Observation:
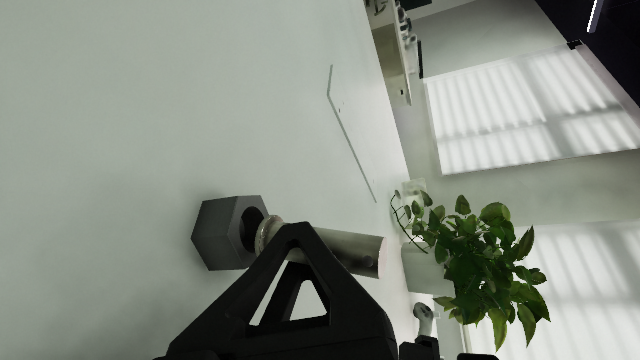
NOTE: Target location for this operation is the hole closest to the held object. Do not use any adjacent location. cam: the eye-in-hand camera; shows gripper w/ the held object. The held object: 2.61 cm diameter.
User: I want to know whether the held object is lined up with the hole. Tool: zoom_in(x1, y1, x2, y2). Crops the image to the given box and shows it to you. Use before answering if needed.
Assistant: zoom_in(210, 130, 440, 360)
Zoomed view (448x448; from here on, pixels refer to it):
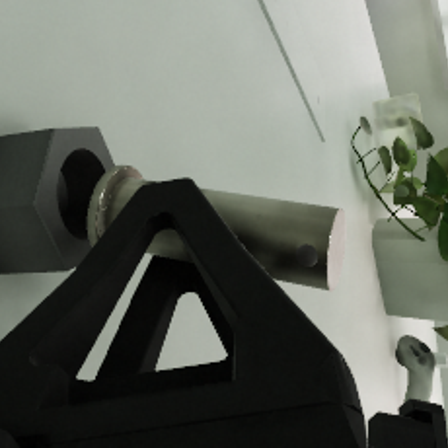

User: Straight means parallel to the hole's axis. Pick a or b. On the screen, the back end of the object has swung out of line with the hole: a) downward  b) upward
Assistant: a

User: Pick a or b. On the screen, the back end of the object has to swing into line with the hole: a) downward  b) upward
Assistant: b

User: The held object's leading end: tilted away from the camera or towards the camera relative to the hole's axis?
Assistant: away

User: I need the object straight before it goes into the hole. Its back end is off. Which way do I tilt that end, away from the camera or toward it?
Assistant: Away from the camera.

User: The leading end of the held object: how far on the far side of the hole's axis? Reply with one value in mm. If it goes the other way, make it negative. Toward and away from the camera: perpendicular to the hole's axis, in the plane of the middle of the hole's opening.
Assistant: -1
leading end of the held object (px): [114, 210]
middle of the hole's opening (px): [85, 193]
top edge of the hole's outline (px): [82, 148]
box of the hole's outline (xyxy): [57, 148, 109, 240]
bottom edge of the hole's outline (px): [87, 240]
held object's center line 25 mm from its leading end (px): [192, 224]
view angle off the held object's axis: 57 degrees

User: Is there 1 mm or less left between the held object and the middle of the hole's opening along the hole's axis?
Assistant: no
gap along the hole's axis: 10 mm
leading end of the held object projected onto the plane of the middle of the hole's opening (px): [83, 213]
